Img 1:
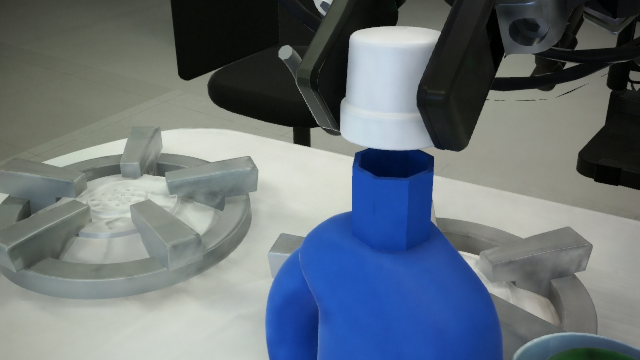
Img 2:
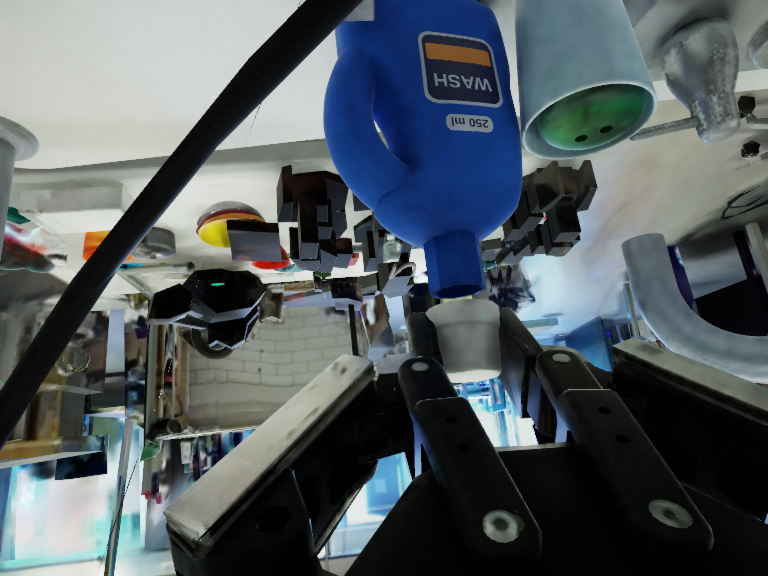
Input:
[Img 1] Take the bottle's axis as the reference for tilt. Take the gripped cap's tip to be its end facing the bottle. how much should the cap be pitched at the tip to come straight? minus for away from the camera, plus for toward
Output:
-6°

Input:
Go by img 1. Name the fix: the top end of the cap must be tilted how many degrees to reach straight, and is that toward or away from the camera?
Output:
6 degrees toward the camera

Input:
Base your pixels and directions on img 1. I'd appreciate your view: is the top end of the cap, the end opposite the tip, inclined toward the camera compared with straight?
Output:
No
